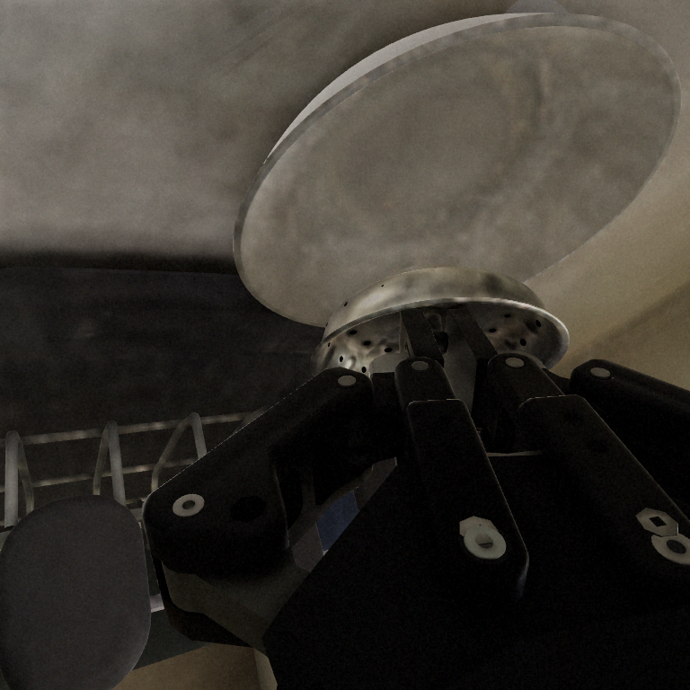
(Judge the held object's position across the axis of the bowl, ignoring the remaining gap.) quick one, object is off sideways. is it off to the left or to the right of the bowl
to the left

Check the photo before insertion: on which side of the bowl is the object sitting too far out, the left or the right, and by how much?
The left, 14.6 mm

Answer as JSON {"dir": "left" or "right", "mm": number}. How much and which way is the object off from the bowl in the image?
{"dir": "left", "mm": 14.6}

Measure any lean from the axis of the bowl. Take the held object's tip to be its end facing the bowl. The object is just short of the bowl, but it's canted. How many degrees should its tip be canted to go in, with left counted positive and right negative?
+10°

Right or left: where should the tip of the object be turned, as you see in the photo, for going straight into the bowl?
left

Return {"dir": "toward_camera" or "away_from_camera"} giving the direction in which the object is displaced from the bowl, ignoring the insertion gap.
{"dir": "away_from_camera"}

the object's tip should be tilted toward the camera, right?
yes

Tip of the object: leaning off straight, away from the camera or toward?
Away

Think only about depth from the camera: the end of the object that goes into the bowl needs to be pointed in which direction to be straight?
Toward the camera
